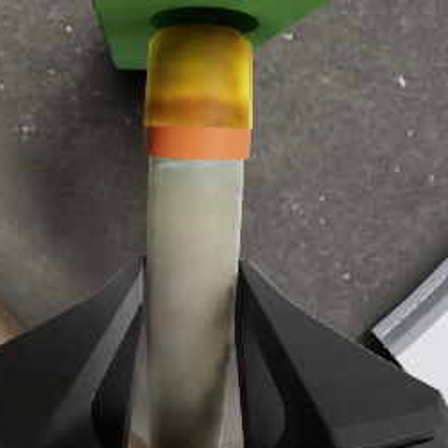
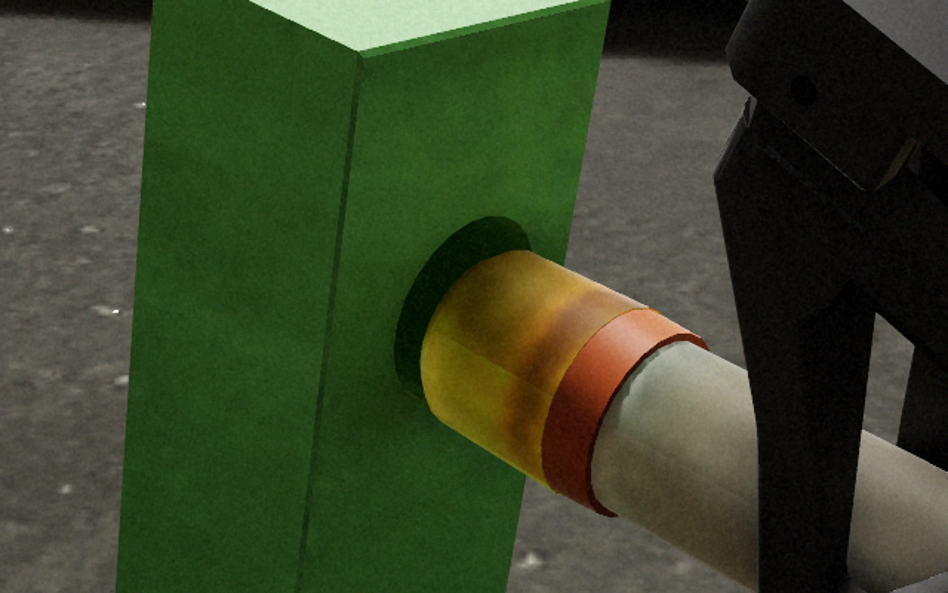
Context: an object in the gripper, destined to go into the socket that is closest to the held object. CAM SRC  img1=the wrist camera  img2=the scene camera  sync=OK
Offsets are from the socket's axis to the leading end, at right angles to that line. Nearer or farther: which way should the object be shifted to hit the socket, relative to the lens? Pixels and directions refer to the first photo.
Nearer
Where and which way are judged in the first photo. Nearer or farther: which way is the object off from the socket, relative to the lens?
Farther
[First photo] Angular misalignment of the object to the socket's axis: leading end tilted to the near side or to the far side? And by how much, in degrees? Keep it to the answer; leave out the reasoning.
1° to the far side
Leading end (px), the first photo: [200, 35]
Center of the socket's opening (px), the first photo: [204, 23]
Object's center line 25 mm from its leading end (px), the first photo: [197, 126]
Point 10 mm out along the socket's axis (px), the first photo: [203, 59]
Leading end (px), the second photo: [476, 330]
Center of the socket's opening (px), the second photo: [465, 310]
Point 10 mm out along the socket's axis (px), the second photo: [515, 337]
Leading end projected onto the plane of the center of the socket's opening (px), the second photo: [461, 322]
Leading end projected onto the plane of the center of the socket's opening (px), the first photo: [201, 25]
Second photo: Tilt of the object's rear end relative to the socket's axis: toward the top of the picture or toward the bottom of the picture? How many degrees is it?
0°
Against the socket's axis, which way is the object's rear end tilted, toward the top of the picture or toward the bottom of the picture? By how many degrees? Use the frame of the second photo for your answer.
0°
